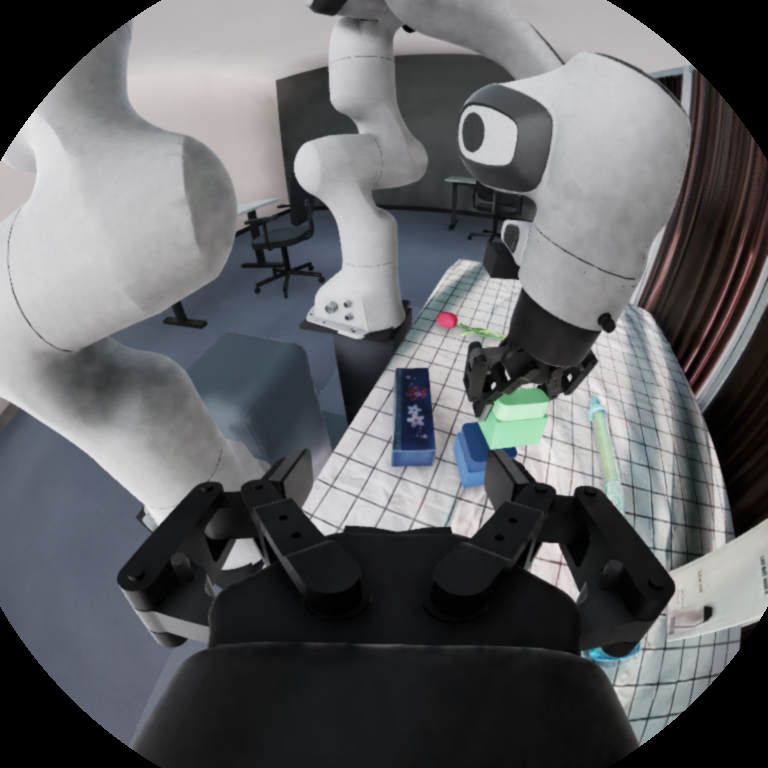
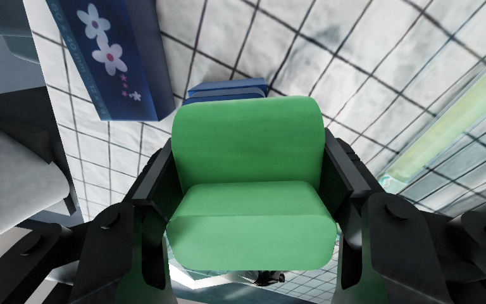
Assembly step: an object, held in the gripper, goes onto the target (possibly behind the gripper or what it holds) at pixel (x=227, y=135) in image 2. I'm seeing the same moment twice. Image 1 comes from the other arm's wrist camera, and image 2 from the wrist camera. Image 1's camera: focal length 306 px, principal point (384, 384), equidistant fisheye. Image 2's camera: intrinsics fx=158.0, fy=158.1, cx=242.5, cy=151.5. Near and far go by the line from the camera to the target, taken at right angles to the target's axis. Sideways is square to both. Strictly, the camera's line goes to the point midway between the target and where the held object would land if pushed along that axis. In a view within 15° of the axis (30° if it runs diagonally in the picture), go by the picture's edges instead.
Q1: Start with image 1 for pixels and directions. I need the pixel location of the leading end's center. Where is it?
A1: (506, 428)
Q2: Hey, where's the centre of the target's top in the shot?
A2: (489, 439)
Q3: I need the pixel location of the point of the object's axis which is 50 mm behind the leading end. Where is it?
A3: (515, 393)
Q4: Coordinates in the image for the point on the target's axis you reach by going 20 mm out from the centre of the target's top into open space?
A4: (493, 429)
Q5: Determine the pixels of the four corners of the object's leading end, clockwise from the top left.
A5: (474, 414), (518, 410), (539, 443), (490, 449)
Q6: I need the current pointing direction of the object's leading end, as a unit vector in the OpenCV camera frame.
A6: [0.02, 0.85, 0.53]
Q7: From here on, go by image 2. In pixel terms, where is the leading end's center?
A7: (248, 148)
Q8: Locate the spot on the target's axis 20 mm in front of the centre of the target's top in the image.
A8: (223, 149)
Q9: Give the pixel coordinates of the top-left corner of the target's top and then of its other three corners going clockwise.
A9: (178, 98), (267, 91), (267, 165), (198, 167)
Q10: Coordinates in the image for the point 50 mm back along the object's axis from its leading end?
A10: (247, 197)
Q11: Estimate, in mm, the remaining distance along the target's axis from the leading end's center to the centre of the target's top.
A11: 19.2 mm
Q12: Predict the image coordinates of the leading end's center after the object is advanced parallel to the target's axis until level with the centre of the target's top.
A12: (249, 135)
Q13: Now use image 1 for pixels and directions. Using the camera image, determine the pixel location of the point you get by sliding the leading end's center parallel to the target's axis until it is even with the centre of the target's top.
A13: (502, 438)
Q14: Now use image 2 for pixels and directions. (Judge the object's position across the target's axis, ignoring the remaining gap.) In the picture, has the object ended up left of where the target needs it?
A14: No
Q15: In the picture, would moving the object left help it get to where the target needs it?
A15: Yes
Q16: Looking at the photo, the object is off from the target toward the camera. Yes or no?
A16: Yes
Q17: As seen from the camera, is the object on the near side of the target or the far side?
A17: near
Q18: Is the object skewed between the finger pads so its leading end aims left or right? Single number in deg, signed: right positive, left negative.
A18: 0
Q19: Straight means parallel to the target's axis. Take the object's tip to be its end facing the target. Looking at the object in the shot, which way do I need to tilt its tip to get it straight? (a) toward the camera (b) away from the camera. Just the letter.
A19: a
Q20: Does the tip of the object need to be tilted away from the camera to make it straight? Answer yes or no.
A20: no
